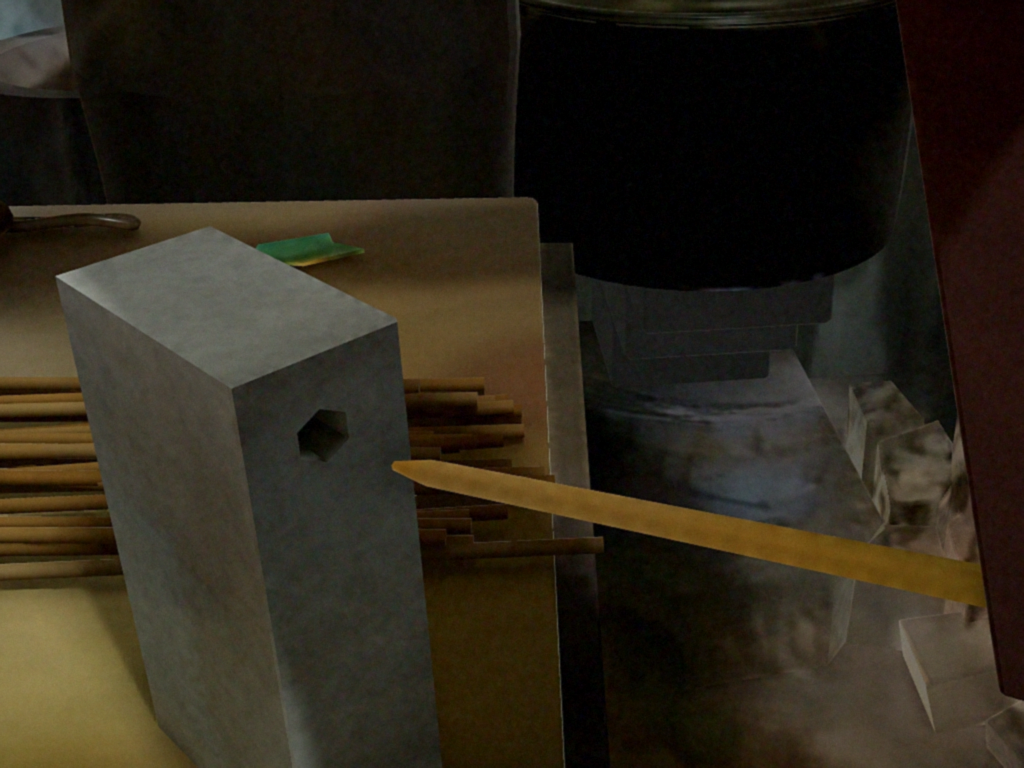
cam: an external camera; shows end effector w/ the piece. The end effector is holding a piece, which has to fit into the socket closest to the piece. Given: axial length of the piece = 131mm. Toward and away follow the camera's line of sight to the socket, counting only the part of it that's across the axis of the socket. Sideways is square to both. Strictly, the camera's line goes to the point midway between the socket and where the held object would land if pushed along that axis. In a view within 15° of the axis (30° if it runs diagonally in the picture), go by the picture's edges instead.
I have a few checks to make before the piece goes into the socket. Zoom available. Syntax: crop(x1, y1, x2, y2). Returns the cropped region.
crop(260, 340, 530, 610)
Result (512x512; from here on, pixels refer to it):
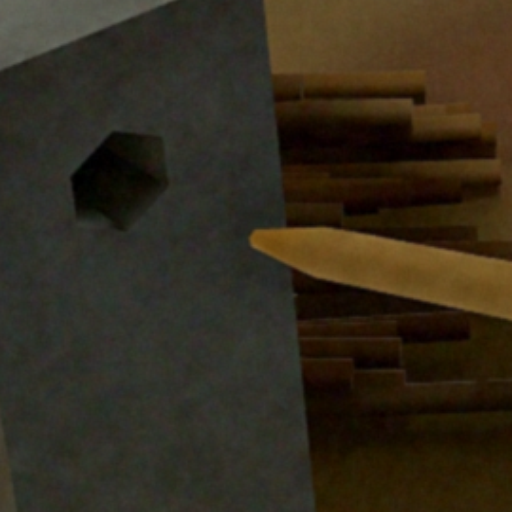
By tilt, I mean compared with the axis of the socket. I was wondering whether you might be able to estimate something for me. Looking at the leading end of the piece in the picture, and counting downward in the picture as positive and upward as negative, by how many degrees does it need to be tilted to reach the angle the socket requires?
-11°
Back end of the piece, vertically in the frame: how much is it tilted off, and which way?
11°, up
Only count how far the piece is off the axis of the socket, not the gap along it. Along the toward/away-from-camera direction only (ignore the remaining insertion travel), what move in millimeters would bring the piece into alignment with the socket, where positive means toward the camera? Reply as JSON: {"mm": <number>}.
{"mm": 1.3}
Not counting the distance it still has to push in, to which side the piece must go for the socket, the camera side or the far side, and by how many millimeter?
To the camera side, 1.3 mm.
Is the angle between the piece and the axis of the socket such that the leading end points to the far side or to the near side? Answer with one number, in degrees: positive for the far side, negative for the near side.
11
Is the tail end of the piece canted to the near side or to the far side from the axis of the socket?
near side
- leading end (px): (257, 238)
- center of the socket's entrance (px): (120, 181)
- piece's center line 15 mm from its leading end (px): (379, 263)
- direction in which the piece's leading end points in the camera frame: [-0.64, -0.07, 0.77]
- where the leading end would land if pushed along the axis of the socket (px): (143, 168)
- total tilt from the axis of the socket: 16°
